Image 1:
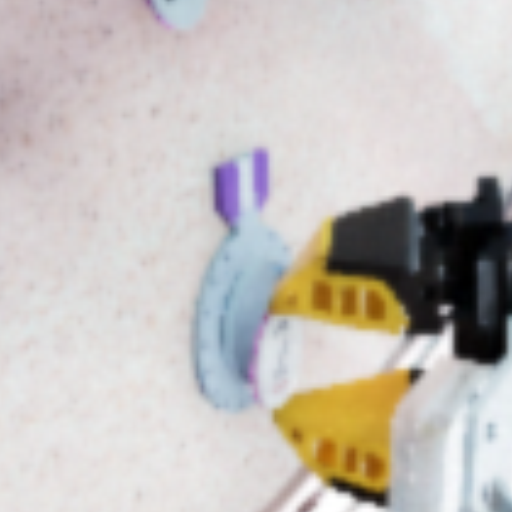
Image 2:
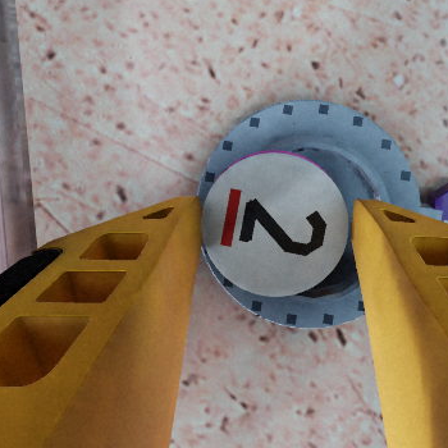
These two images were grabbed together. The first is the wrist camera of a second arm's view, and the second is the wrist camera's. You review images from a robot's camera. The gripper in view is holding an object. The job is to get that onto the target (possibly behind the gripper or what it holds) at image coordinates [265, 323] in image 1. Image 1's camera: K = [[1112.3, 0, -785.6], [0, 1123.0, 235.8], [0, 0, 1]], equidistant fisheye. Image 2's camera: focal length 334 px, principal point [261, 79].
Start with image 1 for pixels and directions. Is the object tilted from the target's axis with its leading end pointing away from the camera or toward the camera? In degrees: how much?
toward, 5 degrees
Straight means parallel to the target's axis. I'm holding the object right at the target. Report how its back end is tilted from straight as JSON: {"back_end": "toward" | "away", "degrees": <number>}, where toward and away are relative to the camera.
{"back_end": "away", "degrees": 5}
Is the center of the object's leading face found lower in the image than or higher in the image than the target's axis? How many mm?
lower, 10.3 mm
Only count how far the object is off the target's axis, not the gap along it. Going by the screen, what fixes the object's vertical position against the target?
Bring it higher
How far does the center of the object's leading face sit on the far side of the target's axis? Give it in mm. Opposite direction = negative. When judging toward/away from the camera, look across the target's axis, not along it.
+4.0
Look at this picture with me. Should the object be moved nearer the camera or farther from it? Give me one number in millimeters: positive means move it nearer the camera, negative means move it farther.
+4.0 mm
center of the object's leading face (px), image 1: [274, 354]
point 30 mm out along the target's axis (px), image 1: [323, 337]
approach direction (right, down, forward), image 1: [-0.01, -0.11, 0.99]
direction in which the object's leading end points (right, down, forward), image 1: [-0.11, -0.08, 0.99]
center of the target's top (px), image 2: [310, 221]
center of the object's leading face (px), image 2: [274, 220]
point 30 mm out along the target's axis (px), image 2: [328, 275]
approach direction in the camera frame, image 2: [0.02, 0.05, 1.00]
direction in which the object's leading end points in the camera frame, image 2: [0.03, -0.05, 1.00]
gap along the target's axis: 5.1 mm
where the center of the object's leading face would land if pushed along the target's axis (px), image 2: [274, 213]
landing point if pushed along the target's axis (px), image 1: [264, 351]
